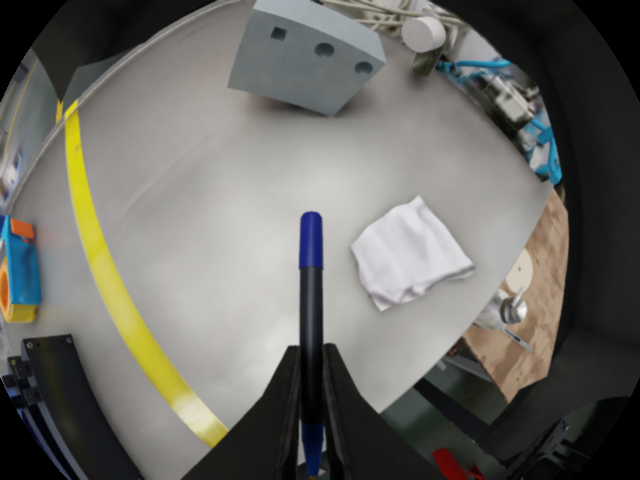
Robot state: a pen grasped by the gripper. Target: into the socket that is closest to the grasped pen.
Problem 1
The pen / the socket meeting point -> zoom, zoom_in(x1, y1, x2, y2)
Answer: zoom_in(130, 30, 510, 410)
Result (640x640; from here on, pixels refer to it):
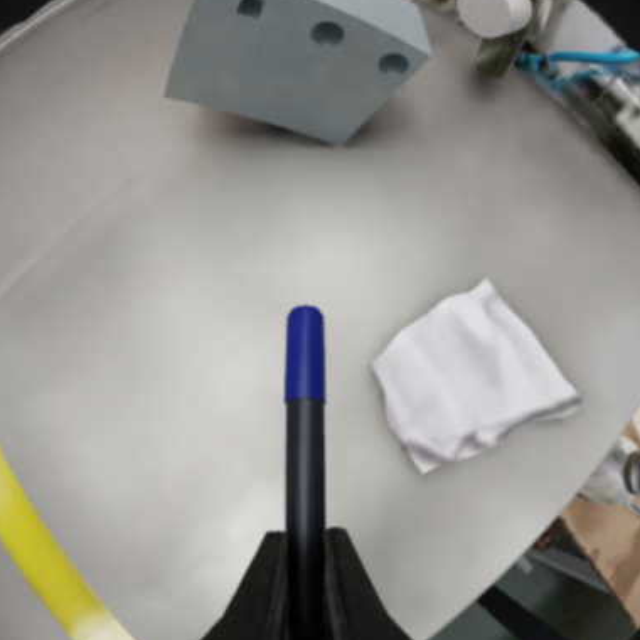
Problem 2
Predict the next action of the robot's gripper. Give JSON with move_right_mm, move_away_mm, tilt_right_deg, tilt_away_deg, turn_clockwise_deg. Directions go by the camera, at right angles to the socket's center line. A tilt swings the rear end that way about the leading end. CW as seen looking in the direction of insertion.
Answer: {"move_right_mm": 6.6, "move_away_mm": -3.3, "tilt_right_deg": -1, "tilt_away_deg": 11, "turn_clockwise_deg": 0}
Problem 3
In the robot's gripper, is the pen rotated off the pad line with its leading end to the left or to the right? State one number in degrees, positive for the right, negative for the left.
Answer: 0
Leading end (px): (305, 312)
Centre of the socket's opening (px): (327, 34)
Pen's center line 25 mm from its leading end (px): (305, 392)
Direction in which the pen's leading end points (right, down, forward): [-0.01, -0.93, 0.37]
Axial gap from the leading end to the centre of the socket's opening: 133.6 mm
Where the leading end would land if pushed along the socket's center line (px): (312, 39)
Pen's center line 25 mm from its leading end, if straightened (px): (304, 395)
